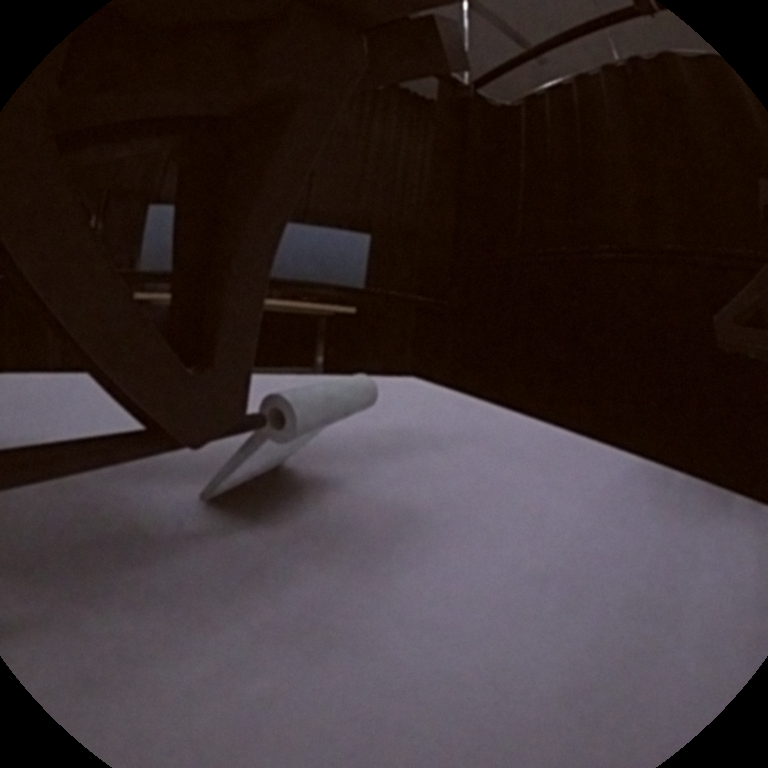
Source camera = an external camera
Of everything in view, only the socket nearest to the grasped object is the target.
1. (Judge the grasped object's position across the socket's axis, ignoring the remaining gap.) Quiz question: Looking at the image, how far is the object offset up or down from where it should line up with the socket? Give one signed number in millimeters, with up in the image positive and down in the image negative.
+0.7 mm
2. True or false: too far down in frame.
False
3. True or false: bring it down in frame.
True
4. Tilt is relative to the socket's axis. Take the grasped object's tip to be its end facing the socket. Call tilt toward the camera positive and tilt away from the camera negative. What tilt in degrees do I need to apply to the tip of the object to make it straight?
-4°
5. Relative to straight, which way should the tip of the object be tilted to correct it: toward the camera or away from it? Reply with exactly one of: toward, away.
away
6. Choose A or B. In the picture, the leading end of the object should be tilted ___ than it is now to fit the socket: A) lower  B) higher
B
